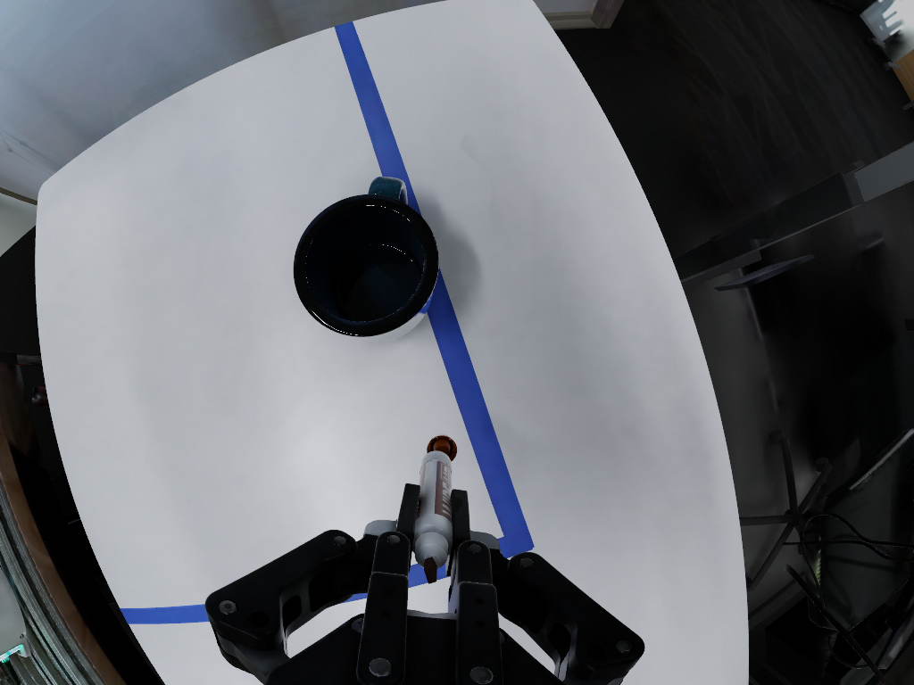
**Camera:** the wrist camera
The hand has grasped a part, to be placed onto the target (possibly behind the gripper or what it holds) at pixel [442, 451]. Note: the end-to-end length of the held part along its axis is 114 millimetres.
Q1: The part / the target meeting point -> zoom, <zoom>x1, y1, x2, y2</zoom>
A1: <zoom>370, 400, 470, 500</zoom>
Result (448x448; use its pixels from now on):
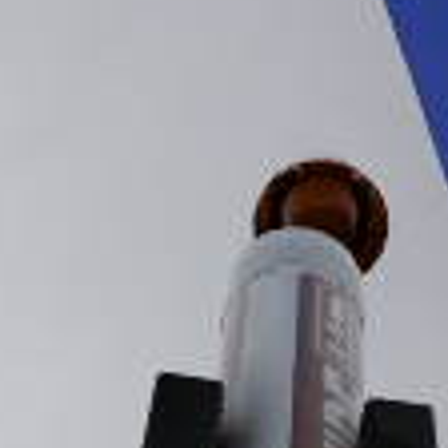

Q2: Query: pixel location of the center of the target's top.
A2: (321, 232)

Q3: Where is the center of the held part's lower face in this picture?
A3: (295, 289)

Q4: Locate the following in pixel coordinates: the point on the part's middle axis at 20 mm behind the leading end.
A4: (292, 345)

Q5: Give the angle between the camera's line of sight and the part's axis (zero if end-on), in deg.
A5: 20

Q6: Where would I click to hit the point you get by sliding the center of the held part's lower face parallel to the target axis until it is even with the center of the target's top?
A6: (295, 280)

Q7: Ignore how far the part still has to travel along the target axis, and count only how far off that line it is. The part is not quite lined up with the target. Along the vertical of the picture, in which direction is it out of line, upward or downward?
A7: Downward

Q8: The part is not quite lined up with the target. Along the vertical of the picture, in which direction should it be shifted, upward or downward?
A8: Upward

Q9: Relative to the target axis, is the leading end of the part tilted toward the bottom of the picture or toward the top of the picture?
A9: Up

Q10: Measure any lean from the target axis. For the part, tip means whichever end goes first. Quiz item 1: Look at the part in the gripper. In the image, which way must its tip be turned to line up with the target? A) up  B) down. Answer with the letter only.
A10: B

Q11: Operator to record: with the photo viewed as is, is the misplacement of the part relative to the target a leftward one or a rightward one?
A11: Leftward

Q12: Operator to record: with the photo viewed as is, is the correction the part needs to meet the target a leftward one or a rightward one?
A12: Rightward
